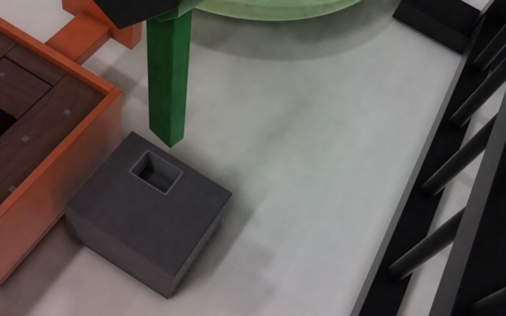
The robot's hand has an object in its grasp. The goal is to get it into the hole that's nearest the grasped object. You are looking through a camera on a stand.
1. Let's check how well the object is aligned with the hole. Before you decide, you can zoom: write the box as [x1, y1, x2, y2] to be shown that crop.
[80, 40, 240, 200]
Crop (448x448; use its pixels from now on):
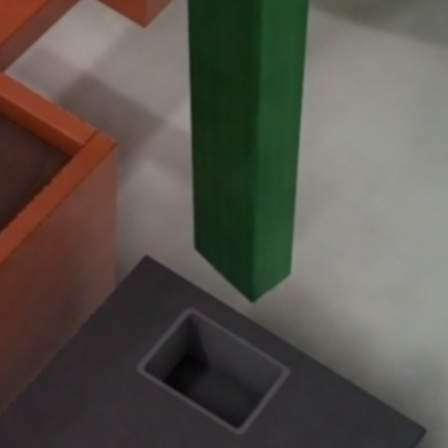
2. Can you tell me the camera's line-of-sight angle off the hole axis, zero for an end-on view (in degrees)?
29.0
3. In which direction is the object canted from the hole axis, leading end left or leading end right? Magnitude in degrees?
4.2° right
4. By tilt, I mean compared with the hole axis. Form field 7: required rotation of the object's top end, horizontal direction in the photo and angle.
Right, 4.2°
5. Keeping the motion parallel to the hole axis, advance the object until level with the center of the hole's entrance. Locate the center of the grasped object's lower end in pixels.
(227, 378)
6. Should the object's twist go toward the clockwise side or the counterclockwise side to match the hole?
counterclockwise
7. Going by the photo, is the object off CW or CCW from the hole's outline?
It's off 13.2° CW.
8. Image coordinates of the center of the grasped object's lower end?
(242, 284)
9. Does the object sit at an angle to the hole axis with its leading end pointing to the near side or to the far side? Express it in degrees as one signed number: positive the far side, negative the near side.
-1.0
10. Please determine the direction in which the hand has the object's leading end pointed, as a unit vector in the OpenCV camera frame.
[-0.14, 0.53, 0.84]
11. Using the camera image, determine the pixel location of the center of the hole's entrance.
(214, 369)
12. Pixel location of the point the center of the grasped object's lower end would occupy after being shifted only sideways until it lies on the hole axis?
(227, 274)
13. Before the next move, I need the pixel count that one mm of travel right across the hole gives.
7.9
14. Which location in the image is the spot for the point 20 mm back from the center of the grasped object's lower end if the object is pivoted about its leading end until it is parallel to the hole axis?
(257, 183)
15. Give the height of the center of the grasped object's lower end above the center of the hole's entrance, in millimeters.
22.8
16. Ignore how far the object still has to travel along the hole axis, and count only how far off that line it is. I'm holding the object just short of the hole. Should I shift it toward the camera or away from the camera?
I should shift it away from the camera.
